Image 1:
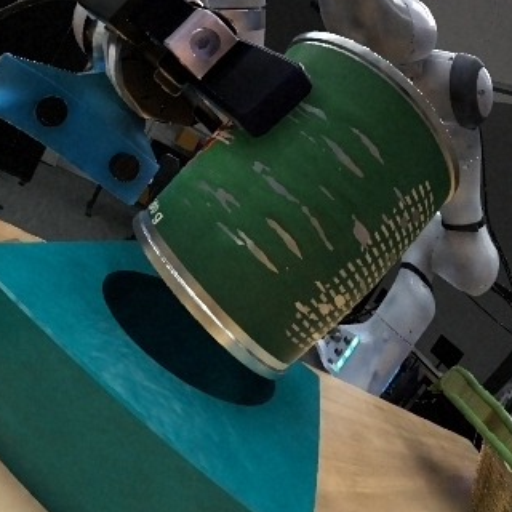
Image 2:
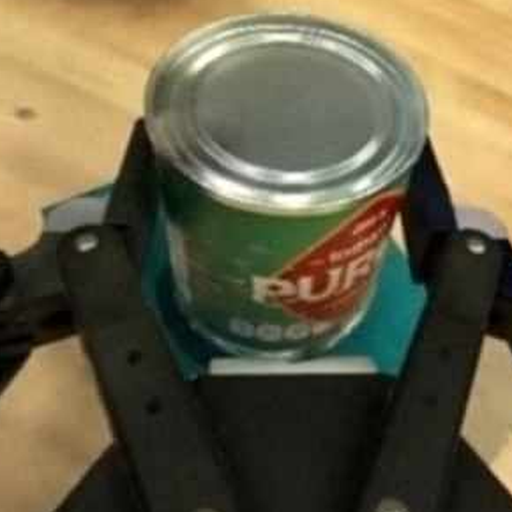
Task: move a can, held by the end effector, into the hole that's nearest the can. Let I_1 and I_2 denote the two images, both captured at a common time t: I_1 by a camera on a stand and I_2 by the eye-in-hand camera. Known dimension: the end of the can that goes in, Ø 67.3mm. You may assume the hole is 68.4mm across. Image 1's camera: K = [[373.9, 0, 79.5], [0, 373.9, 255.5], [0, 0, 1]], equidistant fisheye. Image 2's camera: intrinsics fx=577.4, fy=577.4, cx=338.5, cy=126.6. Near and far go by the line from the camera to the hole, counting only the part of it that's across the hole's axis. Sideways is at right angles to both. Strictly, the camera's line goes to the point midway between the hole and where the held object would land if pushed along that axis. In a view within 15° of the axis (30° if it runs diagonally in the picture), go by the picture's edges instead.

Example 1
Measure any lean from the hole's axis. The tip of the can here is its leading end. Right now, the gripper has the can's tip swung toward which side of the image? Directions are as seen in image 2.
Right

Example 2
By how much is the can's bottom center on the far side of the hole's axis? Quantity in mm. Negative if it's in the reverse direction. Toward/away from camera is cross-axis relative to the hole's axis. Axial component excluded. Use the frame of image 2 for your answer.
1.8

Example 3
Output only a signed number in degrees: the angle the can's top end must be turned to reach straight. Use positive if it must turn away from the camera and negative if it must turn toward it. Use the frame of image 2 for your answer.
-3

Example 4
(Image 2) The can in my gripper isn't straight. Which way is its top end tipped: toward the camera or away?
Away from the camera.

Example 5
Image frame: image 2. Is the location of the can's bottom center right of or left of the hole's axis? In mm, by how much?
3.1 mm right

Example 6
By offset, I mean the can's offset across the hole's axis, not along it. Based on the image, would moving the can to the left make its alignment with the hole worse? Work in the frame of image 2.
No

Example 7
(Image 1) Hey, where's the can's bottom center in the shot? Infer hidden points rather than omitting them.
(211, 293)

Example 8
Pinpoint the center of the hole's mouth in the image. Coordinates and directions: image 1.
(194, 329)

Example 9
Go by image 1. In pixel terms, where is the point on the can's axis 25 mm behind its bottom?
(269, 236)

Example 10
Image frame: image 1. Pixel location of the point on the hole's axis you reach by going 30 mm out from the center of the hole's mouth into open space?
(245, 253)

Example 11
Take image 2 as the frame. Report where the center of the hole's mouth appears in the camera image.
(257, 277)

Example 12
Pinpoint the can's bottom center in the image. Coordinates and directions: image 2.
(276, 261)

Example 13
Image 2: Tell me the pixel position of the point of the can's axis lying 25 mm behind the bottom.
(280, 217)

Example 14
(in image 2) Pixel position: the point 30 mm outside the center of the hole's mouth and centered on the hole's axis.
(277, 240)

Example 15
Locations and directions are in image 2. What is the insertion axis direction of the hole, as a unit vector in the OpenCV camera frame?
[-0.31, 0.57, 0.76]

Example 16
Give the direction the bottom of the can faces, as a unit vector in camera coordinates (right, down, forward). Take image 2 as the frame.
[-0.12, 0.70, 0.71]

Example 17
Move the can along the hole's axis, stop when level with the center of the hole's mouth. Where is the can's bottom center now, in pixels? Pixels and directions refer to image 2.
(267, 277)

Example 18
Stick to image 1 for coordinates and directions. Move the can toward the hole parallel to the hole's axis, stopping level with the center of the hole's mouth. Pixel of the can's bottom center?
(187, 328)
